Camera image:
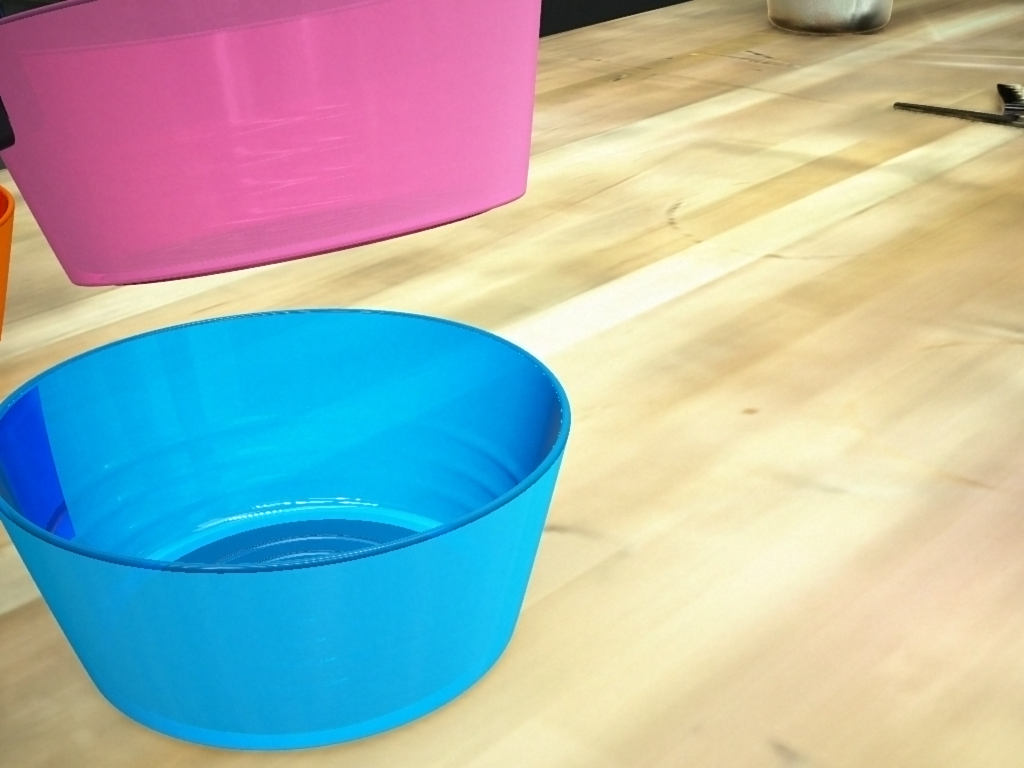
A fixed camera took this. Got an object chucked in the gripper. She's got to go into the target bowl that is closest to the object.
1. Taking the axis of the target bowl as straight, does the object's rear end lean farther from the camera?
Yes

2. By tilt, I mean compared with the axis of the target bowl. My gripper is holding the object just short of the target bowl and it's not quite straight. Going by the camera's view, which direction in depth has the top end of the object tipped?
Away from the camera
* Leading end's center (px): (305, 241)
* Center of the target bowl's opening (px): (280, 416)
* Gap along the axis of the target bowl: 31.5 mm

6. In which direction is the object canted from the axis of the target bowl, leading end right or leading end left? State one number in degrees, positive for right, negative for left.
7

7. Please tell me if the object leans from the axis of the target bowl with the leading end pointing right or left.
Right
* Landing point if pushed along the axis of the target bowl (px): (317, 379)

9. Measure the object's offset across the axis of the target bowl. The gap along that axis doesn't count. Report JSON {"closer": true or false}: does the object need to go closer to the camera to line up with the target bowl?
{"closer": true}

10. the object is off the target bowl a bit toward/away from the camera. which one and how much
away, 16.7 mm
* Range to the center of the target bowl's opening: 30.0 cm
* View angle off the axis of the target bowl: 65°
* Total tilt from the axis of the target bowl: 16°
